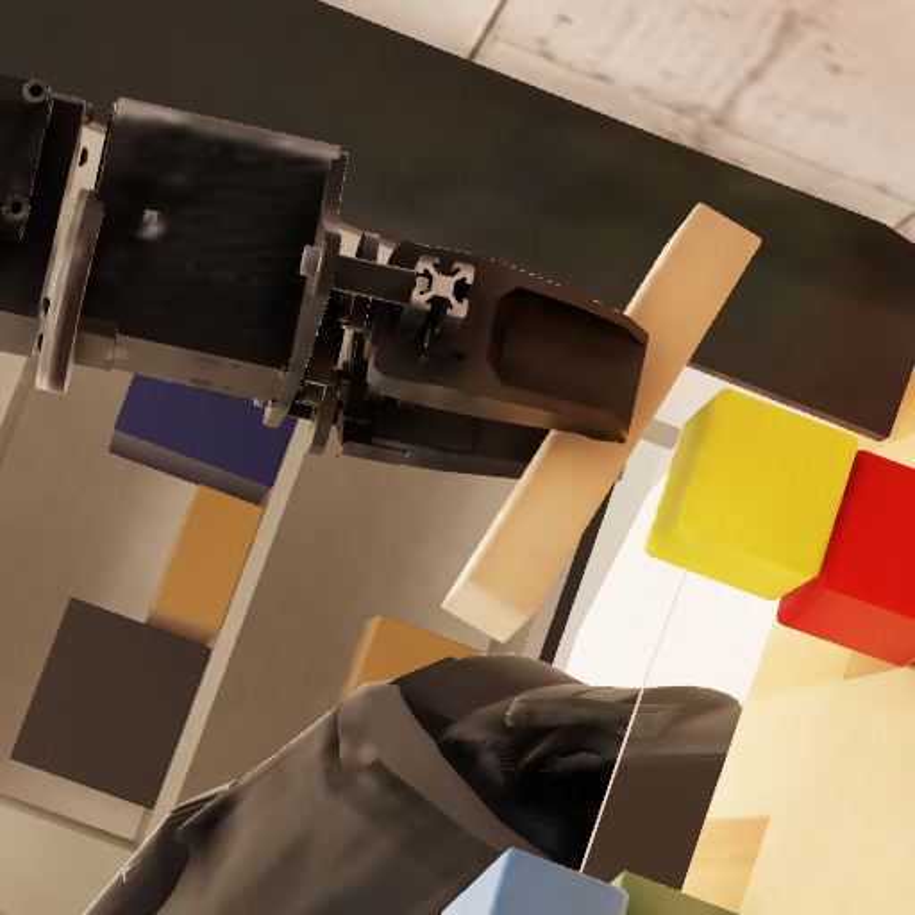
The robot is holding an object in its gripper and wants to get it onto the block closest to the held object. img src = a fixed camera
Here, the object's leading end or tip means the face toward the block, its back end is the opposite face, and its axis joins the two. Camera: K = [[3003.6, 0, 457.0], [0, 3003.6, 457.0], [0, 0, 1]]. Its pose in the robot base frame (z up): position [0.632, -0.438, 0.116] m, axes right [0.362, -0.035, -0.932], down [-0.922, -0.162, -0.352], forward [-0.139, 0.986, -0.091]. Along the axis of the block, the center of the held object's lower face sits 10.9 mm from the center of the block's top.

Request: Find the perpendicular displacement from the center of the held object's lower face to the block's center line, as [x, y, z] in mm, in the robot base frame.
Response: [-2.0, 0.4, 0.0]
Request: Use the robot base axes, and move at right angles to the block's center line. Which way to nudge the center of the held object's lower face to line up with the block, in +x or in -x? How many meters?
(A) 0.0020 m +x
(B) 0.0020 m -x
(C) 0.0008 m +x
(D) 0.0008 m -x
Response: B
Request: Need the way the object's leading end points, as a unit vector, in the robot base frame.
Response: [-0.19, -0.10, -0.98]
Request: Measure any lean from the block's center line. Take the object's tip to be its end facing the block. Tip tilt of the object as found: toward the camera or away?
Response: As found, the tip is tilted 5° toward the camera.
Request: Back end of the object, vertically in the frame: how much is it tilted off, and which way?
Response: 12°, up
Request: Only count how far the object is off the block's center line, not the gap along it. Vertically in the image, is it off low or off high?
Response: High
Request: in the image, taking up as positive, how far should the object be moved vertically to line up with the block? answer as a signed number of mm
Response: -2.0 mm
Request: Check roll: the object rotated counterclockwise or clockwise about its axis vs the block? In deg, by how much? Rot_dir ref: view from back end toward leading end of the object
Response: 0°
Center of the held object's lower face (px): (633, 442)
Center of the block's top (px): (680, 470)
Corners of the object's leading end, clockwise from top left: (763, 238), (531, 618), (503, 645), (726, 281)
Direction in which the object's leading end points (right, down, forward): [0.84, 0.54, 0.01]
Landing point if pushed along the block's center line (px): (684, 461)
